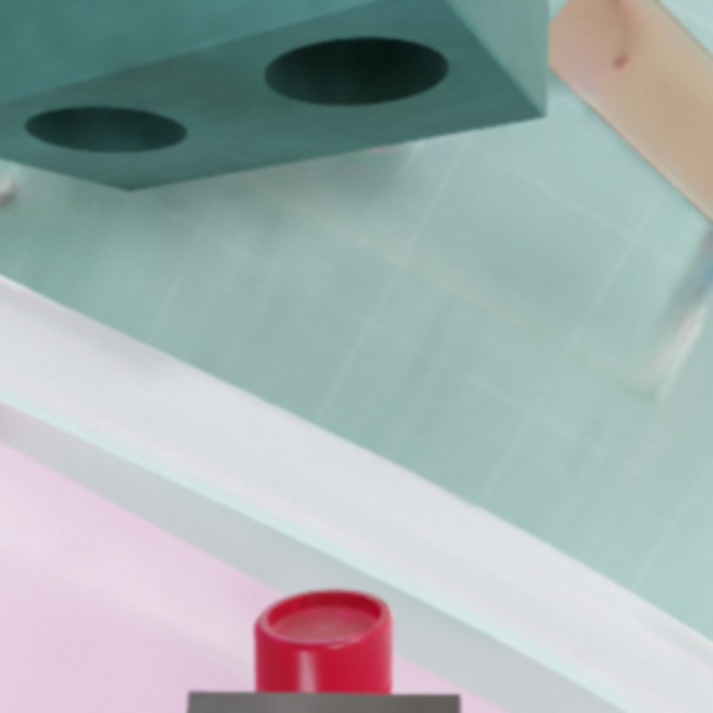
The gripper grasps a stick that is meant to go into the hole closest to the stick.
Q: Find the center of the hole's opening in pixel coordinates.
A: (356, 75)
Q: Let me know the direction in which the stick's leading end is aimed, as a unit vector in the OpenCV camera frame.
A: [-0.05, -0.96, -0.28]
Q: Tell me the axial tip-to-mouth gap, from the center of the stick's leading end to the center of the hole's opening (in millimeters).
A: 93.5 mm
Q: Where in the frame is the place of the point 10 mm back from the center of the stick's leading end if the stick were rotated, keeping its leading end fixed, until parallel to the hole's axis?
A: (326, 662)
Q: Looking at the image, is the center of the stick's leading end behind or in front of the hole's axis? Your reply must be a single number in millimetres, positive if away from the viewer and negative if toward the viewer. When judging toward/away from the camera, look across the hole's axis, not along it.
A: 7.9
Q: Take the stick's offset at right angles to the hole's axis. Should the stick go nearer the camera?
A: Yes
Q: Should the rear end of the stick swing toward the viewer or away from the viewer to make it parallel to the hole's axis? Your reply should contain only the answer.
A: Toward
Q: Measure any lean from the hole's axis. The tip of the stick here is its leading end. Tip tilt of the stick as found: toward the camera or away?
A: As found, the tip is tilted 4.9° toward the camera.
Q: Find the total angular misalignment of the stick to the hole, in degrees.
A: 4.9°
